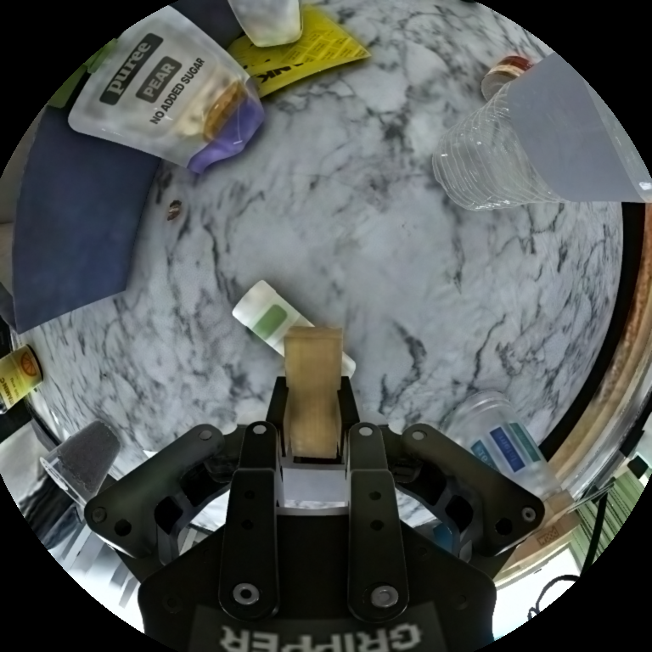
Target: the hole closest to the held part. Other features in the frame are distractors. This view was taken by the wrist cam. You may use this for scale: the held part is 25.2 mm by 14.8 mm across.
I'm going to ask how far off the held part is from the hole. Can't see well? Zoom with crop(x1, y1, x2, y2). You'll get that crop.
crop(220, 320, 400, 500)
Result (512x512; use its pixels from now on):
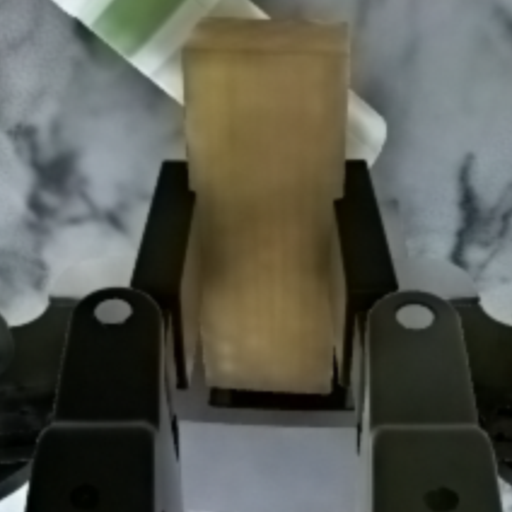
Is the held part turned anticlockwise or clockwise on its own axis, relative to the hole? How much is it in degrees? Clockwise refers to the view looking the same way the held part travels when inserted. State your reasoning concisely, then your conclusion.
Across its leading end, its midline runs from (211, 362) to (331, 369)
Matched to the hole, that would run from (211, 363) to (331, 368)
So it's rolled about 1° clockwise
Answer: 1° clockwise
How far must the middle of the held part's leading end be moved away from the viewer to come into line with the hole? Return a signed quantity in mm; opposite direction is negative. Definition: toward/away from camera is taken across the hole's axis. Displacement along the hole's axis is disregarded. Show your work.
Leading end at (271, 366), hole at (285, 376)
Gap along the axis ≈ 3.1 mm
Pushed straight in, it lands at (271, 376)
Its miss has a component of 0.4 px away from the viewer
Scale that way ≈ 3.4 px/mm
Offset = 0.4 / 3.4 = 0.1 mm
Answer: -0.1
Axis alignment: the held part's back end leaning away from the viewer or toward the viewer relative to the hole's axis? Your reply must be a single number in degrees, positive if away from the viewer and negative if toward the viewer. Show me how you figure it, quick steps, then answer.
If it were straight, the held part would be seen about 42° from end-on
It's seen about 42° from end-on
Its back end leans 42 - 42 = 0°
Answer: 0
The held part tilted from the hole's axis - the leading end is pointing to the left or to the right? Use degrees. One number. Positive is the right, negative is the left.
-1
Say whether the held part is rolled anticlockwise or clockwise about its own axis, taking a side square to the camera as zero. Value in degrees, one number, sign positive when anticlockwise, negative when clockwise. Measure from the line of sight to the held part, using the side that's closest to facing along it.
-5
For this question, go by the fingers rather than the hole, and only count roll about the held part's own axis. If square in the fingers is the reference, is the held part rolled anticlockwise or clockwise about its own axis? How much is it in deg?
5° clockwise
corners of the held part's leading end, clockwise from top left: (216, 338), (332, 345), (330, 395), (206, 387)
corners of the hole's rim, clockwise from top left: (225, 345), (350, 348), (352, 407), (215, 403)
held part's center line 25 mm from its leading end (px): (270, 279)
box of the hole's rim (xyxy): [215, 345, 352, 407]
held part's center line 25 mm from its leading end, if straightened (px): (268, 279)
